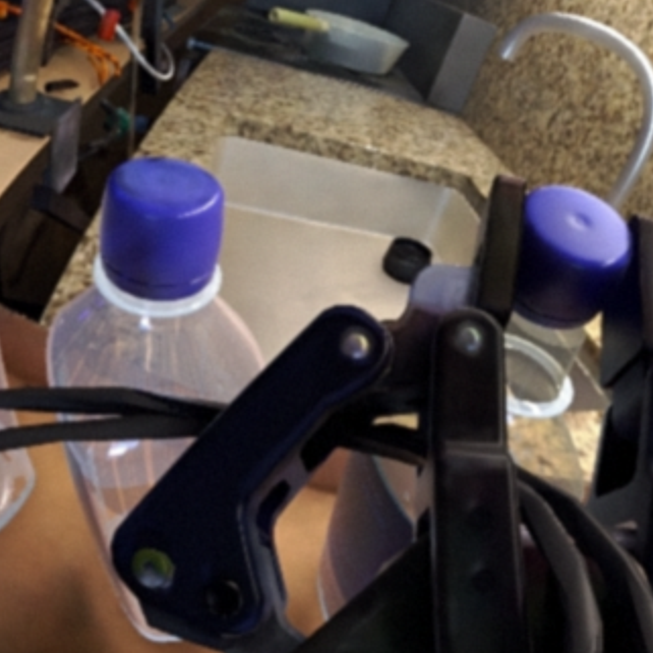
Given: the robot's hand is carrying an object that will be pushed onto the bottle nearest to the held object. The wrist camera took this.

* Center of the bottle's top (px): [545, 317]
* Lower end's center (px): [547, 284]
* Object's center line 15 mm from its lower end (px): [569, 242]
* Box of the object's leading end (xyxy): [490, 242, 600, 332]
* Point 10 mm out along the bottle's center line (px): [562, 285]
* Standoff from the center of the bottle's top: 7.7 mm
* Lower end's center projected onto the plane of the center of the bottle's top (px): [534, 308]
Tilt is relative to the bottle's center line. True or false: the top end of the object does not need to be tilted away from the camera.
False
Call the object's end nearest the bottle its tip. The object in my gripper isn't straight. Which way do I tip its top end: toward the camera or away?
Away from the camera.
